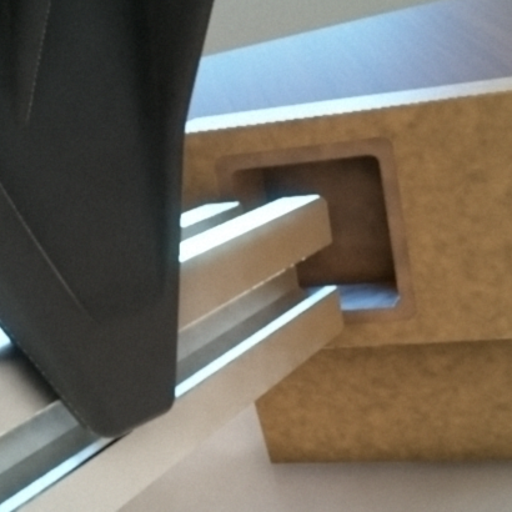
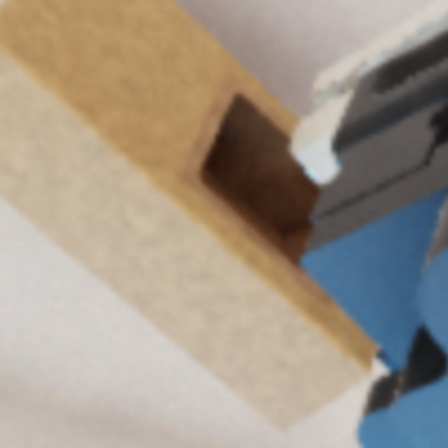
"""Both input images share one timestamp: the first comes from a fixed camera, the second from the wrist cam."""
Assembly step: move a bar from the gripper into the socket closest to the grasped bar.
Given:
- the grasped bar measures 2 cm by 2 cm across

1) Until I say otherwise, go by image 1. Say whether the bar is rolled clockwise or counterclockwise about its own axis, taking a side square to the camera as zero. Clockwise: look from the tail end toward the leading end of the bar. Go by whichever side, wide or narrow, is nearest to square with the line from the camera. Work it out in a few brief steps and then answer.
Across its leading end, its midline runs from (261, 200) to (281, 335)
Square to the camera, that would run from (237, 208) to (305, 329)
So it's rolled about 23° clockwise
Final answer: clockwise
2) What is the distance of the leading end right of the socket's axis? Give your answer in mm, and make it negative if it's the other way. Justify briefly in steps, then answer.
Leading end at (271, 268), socket at (314, 237)
Gap along the axis ≈ 10.0 mm
Pushed straight in, it lands at (291, 250)
Its miss has a component of 22.7 px left
Scale that way ≈ 6.35 px/mm
Offset = 22.7 / 6.35 = 3.6 mm
Final answer: -3.6
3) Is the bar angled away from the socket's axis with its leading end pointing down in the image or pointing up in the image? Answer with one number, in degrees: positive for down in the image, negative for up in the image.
2
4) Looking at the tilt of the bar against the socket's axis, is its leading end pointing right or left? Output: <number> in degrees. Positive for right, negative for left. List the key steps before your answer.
Leading end at (271, 268)
50 mm back along its center line: (82, 375)
If it were straight, that would be at (125, 398)
The difference has a component of 43.6 px left
At about 8.7 px/mm, that's 43.6 / 8.7 = 5.0 mm
Its tail end leans asin(5.0 / 50) = 6° that way, so its leading end points right
Final answer: 6
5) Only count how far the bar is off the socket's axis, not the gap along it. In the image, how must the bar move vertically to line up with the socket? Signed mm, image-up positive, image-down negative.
+2.4 mm
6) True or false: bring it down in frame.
False
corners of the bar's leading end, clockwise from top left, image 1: (200, 206), (326, 195), (345, 333), (220, 337)
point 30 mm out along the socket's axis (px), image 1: (250, 295)
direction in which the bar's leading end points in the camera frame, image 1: [0.41, -0.20, 0.89]
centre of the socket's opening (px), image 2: (278, 186)
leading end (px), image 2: (350, 160)
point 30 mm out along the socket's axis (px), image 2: (434, 67)
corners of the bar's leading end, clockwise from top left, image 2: (320, 70), (405, 169), (381, 253), (287, 149)
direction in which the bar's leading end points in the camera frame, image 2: [-0.78, 0.45, 0.44]
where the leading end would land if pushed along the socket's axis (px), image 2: (300, 197)
